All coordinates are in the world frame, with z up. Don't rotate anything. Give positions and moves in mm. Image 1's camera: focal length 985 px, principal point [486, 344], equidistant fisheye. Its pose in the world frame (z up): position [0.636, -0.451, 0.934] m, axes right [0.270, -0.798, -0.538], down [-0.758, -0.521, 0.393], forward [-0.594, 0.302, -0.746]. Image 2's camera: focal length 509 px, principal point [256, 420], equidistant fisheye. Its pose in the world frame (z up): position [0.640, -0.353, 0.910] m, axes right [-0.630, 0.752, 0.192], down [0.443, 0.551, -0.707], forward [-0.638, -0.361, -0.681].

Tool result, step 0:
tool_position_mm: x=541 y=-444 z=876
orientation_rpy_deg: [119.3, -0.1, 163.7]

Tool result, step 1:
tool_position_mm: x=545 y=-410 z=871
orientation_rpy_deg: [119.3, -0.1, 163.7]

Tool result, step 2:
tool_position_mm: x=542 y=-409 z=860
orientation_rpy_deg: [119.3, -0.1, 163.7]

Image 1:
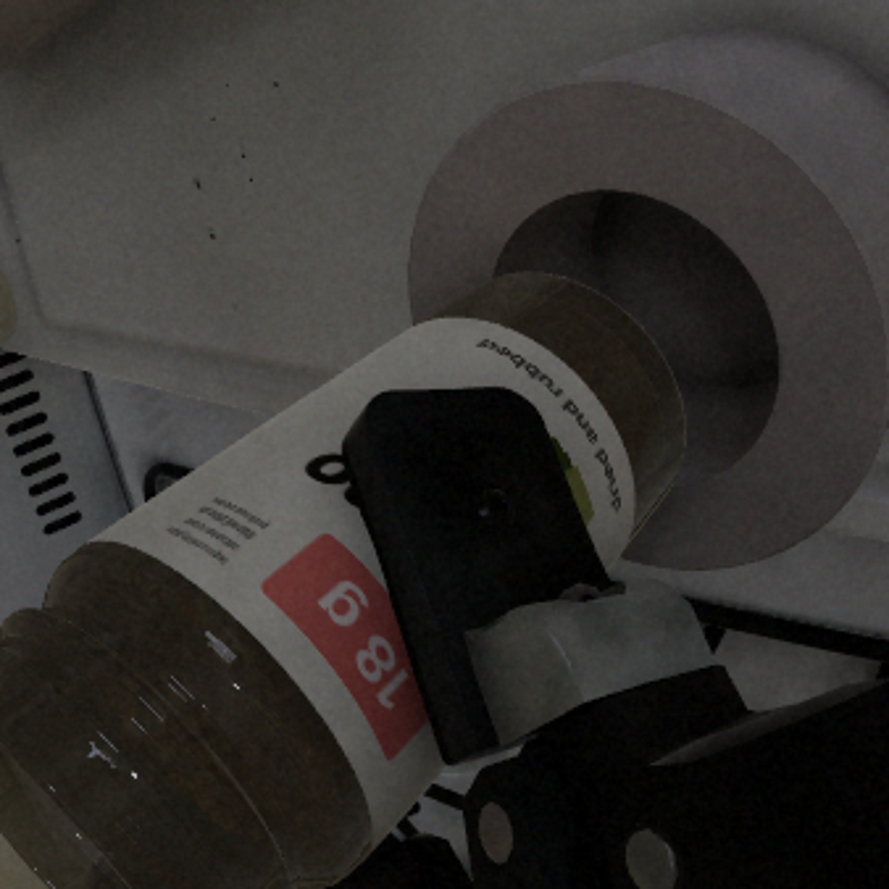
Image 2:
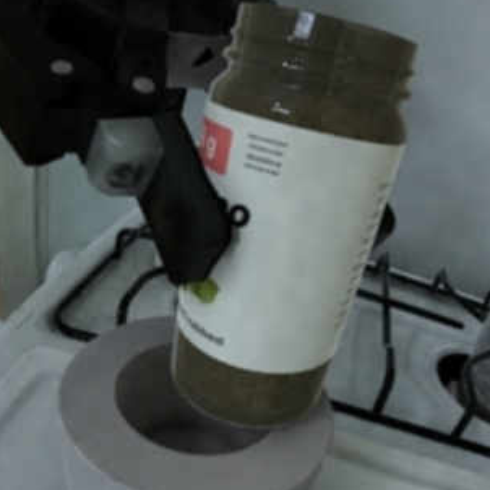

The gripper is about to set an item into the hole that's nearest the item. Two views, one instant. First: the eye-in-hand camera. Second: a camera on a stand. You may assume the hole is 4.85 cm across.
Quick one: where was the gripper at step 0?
x=541 y=-444 z=876
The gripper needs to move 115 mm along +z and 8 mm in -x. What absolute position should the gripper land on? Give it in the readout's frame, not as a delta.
x=534 y=-409 z=975
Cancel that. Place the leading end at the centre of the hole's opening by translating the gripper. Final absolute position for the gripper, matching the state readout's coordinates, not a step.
x=556 y=-414 z=859
